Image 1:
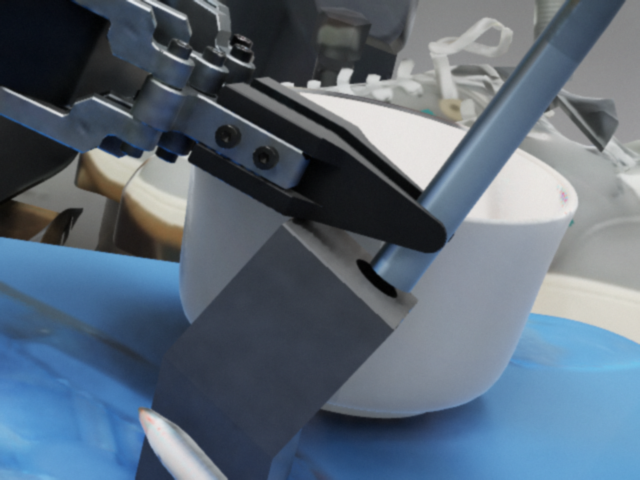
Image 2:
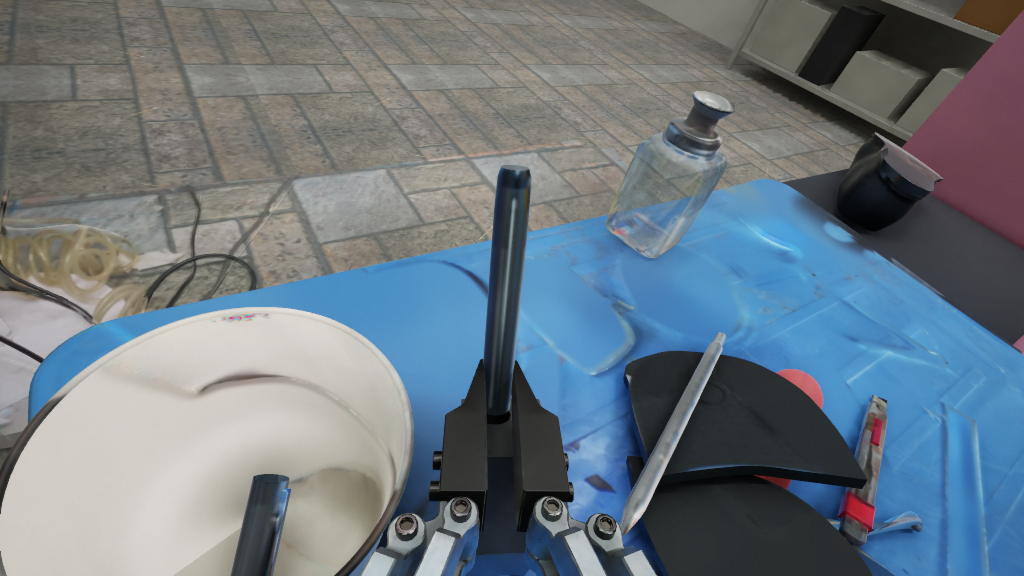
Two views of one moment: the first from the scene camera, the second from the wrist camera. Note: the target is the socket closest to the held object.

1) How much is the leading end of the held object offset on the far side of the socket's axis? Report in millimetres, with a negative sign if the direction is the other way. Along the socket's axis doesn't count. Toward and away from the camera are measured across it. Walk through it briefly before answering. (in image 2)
Image 2: leading end at [495, 405], socket at [493, 414]
Image 1: leading end at [390, 277], socket at [376, 278]
Let g be the gap along the axis, d the offset away from image 2's camera, and s the offset to the right in image 2
s ≈ 0.3 mm
In image 2 it looks 3.4 mm out along the axis: 0.83 g + 0.55 d = 3.4
In image 1 it looks 2.1 mm across the axis (right is positive): 0.99 d - 0.15 s = 2.1
Solving: g = 2.7 mm, d = 2.2 mm
=> 2.2

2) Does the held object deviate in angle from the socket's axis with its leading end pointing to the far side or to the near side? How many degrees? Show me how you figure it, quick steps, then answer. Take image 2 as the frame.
Leading end at [495, 405]
50 mm back along its center line: [505, 287]
If it were straight, that would be at [505, 282]
The difference has a component of 4.9 px to the near side
At about 0.9 px/mm, that's 4.9 / 0.9 = 5.4 mm
Its rear end leans asin(5.4 / 50) = 6° that way, so its leading end points to the far side
=> Far side, 6 deg
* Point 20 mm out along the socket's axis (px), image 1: [433, 217]
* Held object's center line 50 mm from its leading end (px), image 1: [517, 106]
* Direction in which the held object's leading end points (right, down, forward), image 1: [-0.57, 0.78, 0.25]
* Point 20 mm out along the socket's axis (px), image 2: [497, 367]
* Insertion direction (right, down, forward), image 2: [-0.08, 0.95, 0.31]
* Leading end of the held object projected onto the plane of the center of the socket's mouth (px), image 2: [494, 411]
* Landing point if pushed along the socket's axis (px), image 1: [382, 285]

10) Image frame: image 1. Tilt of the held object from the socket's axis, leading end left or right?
Right
